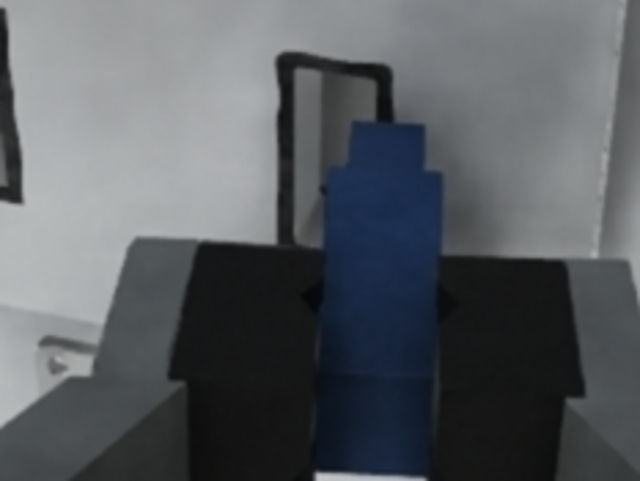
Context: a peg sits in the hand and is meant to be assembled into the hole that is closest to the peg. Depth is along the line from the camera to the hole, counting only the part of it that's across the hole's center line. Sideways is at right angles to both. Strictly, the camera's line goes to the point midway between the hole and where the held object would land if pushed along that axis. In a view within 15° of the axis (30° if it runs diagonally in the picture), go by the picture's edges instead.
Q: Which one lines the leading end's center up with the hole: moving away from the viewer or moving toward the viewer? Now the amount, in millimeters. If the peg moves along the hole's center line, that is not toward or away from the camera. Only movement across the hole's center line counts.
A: Toward, 0.2 mm

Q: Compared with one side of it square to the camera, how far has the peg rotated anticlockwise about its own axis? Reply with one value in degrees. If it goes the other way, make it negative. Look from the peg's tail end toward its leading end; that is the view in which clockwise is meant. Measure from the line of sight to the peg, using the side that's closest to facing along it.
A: 0

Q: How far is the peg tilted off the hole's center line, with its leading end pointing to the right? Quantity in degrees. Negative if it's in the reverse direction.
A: -12

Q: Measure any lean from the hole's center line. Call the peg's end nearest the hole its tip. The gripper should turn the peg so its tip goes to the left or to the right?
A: So the tip goes to the right.

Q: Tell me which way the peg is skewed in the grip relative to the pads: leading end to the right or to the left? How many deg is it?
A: Right, 1 degree
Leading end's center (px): (384, 209)
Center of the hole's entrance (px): (333, 166)
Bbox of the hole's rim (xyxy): [291, 66, 378, 262]
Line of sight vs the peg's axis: 36 degrees
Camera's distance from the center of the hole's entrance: 13.0 cm
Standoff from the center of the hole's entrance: 2.2 mm
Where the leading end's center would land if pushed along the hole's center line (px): (390, 195)
